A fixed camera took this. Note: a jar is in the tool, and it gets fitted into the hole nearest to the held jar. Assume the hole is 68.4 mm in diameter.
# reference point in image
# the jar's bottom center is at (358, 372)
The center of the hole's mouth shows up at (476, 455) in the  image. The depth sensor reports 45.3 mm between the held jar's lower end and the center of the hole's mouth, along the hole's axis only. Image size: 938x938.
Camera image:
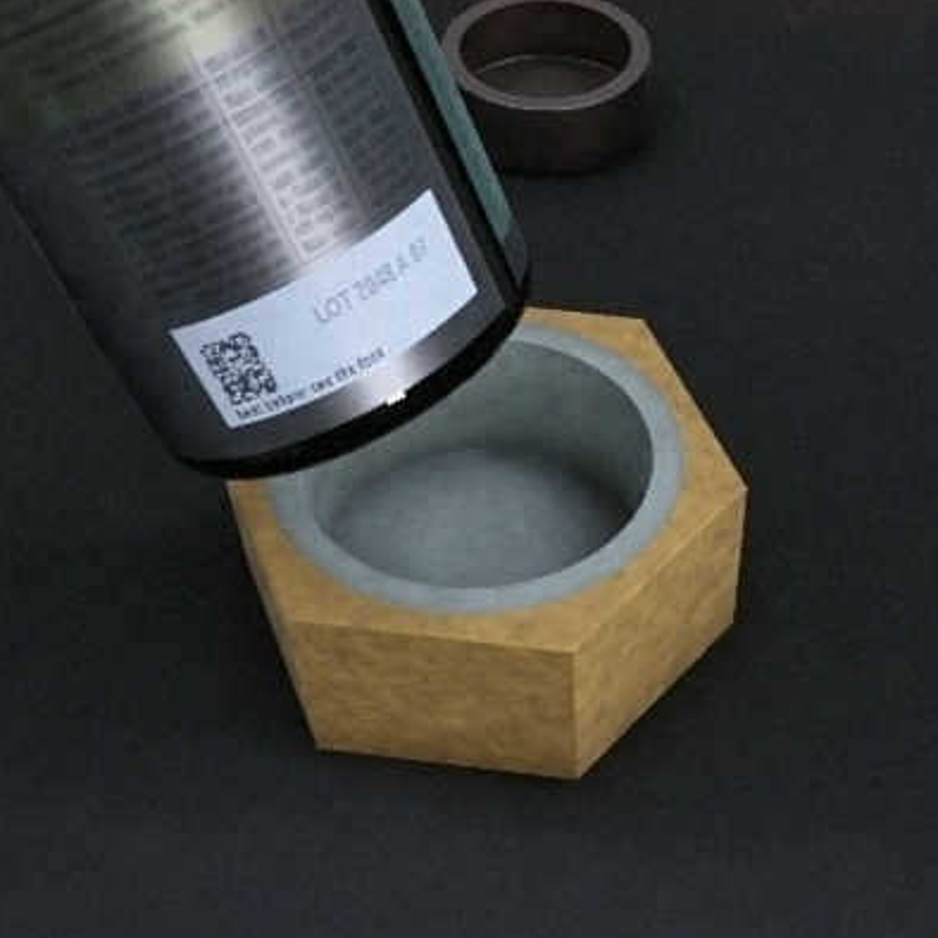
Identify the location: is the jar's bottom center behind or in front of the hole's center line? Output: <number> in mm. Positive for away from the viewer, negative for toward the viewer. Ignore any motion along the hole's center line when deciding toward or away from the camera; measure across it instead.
-28.4

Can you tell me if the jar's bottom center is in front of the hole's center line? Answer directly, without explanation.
yes

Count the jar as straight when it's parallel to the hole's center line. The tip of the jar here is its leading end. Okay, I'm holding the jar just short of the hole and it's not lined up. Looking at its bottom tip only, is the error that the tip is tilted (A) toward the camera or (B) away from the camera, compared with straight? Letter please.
A

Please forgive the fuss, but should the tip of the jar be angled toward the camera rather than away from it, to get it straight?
No

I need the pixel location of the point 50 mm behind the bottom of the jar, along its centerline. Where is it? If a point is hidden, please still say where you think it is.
(182, 46)

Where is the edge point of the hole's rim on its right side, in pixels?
(651, 438)

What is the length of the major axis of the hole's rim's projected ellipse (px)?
356 px

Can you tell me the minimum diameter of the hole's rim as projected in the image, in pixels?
249 px

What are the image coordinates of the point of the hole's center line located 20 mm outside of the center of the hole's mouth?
(468, 371)

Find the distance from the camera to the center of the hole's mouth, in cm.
31.3 cm
